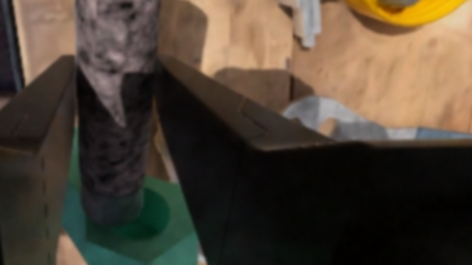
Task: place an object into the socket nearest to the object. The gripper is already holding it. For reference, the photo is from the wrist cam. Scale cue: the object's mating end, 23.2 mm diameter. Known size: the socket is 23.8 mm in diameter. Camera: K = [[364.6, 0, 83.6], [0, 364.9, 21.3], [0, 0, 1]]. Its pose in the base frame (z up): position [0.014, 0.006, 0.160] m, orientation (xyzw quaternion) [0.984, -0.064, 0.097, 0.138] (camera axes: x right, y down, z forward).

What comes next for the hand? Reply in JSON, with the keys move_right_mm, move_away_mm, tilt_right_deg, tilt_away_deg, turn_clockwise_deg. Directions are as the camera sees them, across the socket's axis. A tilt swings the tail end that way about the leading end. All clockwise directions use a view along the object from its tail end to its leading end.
{"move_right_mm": 8.4, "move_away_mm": -2.9, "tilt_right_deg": -5, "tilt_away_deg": 7, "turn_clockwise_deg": 0}
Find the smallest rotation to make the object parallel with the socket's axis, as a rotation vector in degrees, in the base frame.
[-8, 0, 3]
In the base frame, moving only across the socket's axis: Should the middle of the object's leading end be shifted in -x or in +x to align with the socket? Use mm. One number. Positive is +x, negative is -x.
7
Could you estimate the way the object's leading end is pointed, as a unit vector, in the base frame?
[-0.06, -0.99, -0.14]
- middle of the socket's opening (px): [136, 210]
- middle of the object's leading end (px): [111, 200]
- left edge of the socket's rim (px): [102, 212]
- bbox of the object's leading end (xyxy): [80, 175, 142, 229]
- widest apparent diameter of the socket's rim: 68 px
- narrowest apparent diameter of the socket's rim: 53 px
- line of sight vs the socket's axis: 46°
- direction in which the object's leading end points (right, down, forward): [0.01, 0.91, 0.41]
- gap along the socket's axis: 2 mm
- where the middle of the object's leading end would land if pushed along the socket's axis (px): [111, 205]
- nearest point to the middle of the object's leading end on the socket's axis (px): [135, 205]
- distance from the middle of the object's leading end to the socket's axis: 9 mm
